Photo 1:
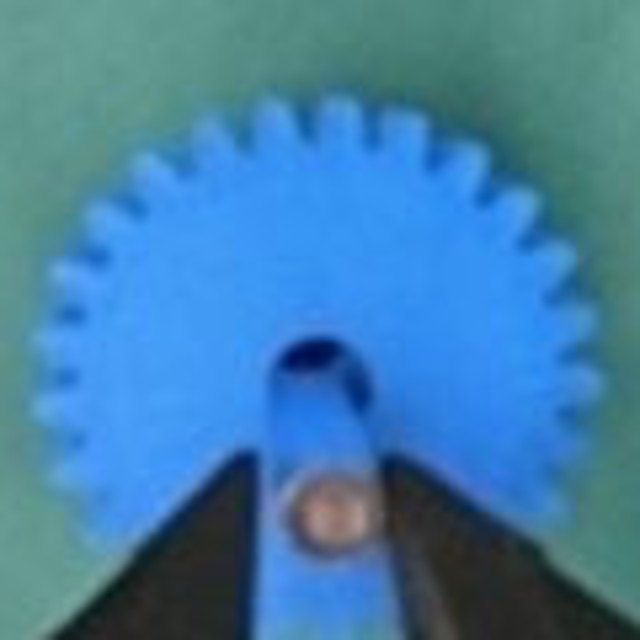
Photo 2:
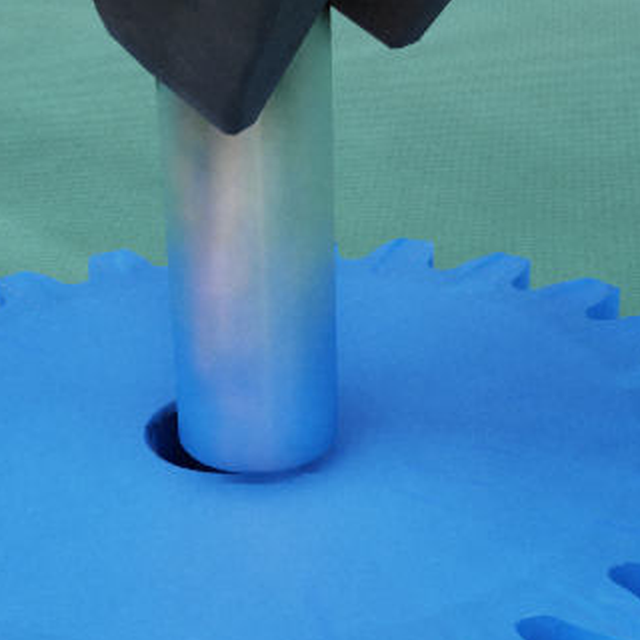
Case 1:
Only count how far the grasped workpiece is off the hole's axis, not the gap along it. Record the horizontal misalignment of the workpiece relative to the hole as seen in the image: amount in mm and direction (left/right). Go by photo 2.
1.5 mm right
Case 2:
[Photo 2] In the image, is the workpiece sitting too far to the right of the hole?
Yes
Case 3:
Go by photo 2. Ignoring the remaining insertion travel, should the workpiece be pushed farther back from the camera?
Yes.
